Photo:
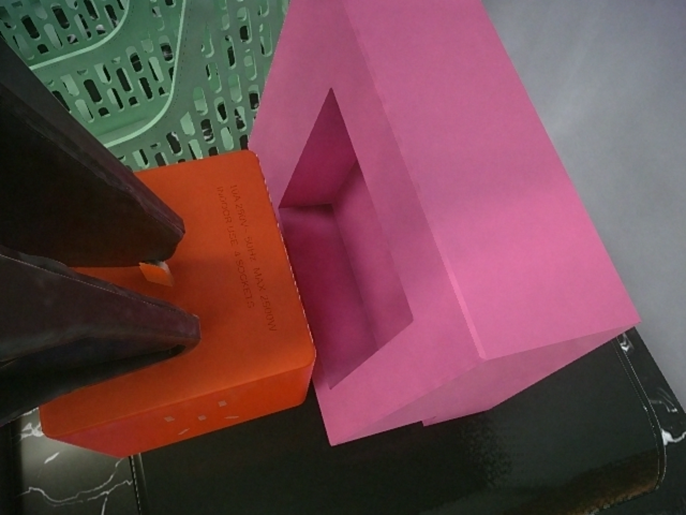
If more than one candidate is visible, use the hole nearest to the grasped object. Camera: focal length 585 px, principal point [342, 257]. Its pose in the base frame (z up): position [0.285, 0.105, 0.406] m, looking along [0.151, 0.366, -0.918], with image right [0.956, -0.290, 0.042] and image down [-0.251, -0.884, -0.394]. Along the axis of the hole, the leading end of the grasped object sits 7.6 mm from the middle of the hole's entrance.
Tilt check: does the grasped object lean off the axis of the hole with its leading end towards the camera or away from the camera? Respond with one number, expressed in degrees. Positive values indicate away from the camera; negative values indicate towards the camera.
-12.2
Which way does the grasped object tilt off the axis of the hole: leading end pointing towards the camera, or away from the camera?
towards
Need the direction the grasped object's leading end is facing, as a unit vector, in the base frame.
[1.00, 0.01, -0.05]
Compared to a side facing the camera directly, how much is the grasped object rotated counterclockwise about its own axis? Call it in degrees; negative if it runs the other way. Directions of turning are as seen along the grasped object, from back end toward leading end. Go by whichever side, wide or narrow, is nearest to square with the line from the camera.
19.1
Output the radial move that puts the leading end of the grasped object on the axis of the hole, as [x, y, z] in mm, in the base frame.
[6.0, -0.6, 20.3]
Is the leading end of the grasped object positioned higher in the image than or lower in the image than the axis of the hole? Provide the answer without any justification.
lower
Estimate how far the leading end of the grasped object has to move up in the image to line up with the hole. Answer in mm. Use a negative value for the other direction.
7.7
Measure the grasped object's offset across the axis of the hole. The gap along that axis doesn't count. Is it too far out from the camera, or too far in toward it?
Too far out from the camera, 19.8 mm.
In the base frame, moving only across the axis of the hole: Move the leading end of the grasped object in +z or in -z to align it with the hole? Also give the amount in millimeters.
+z, 20.3 mm
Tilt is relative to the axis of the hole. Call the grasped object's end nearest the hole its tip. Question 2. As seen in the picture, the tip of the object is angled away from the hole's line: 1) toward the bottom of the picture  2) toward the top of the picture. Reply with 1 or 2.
2
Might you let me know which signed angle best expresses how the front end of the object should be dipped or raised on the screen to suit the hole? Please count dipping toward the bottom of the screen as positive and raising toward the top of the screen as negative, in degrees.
+5.7°
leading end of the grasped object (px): [284, 286]
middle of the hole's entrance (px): [330, 251]
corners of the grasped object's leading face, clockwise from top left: [256, 147], [319, 360], [307, 400], [262, 238]
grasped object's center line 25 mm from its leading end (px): [198, 308]
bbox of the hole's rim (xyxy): [277, 85, 414, 390]
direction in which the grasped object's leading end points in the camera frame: [0.95, -0.24, 0.20]
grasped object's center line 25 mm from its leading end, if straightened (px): [198, 299]
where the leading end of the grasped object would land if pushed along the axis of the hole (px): [308, 282]
